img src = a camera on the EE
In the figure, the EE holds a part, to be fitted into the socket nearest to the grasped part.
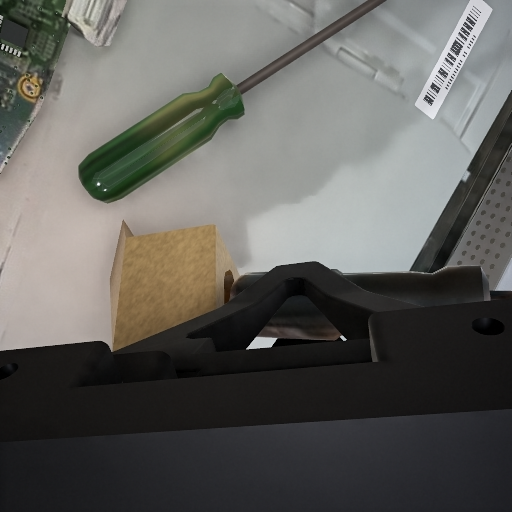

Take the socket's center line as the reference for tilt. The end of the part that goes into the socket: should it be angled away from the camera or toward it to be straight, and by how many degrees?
Toward the camera, 11°
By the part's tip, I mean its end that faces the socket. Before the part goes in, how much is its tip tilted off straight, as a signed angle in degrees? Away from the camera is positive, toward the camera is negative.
+11°
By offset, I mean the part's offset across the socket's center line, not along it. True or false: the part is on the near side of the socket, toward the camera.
True
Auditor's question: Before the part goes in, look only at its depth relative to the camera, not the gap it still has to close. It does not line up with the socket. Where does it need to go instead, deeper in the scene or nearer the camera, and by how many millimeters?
Deeper in the scene, 4 mm
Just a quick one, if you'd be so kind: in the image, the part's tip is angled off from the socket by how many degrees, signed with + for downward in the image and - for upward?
-6°
